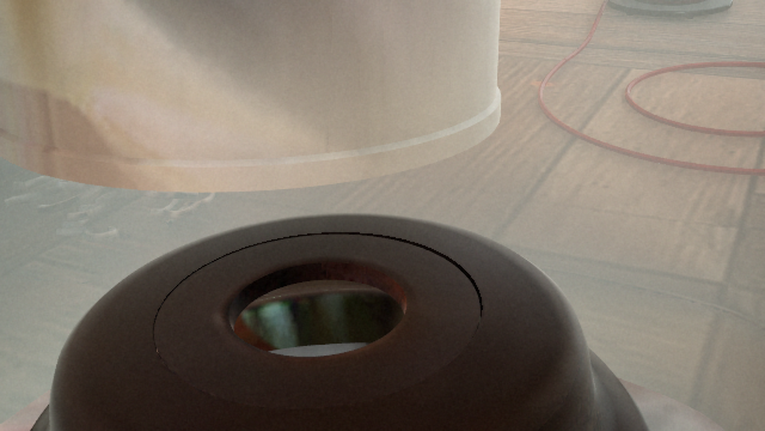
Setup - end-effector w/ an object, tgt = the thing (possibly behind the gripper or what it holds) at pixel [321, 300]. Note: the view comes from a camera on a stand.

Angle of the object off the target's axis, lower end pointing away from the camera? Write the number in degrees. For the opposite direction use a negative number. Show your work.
If it were straight, the object would be seen about 72° from end-on
It's seen about 76° from end-on
Its top leans 76 - 72 = 4° away from the camera, so its lower end points towards the camera
Final answer: -4
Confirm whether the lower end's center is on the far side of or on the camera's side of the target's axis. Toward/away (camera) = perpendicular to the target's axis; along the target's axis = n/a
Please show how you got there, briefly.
Lower end at (252, 109), target at (321, 300)
Gap along the axis ≈ 20.7 mm
Pushed straight on, it lands at (268, 252)
Its miss has a component of 53.3 px away from the camera
Scale that way ≈ 3.71 px/mm
Offset = 53.3 / 3.71 = 14.4 mm
Final answer: far side
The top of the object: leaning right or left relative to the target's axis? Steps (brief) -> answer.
Lower end at (252, 109)
10 mm back along its center line: (248, 30)
If it were straight, that would be at (244, 31)
The difference has a component of 3.9 px right
At about 8.15 px/mm, that's 3.9 / 8.15 = 0.5 mm
Its top leans asin(0.5 / 10) = 3° that way, so its lower end points left
Final answer: right
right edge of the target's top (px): (507, 280)
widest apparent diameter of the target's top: 385 px
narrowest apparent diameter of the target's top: 199 px
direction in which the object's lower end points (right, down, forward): [0.00, 0.93, 0.36]
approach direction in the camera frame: [0.04, 0.90, 0.43]
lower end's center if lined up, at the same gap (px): (308, 144)
